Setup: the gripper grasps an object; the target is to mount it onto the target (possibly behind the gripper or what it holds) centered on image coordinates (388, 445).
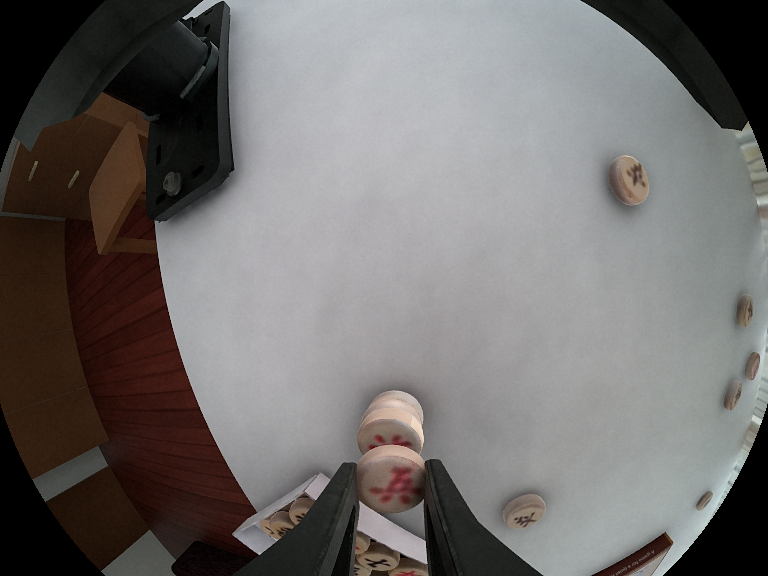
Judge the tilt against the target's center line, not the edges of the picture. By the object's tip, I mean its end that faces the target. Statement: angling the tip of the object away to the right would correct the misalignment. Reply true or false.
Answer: true
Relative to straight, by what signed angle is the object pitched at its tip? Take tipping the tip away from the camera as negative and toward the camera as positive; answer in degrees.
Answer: -12.1°
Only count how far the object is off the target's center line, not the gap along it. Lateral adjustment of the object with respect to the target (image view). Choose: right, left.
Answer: Left
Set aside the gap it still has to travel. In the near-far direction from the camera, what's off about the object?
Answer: It's too far from the camera.
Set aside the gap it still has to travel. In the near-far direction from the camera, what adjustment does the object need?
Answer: Move it nearer the camera.
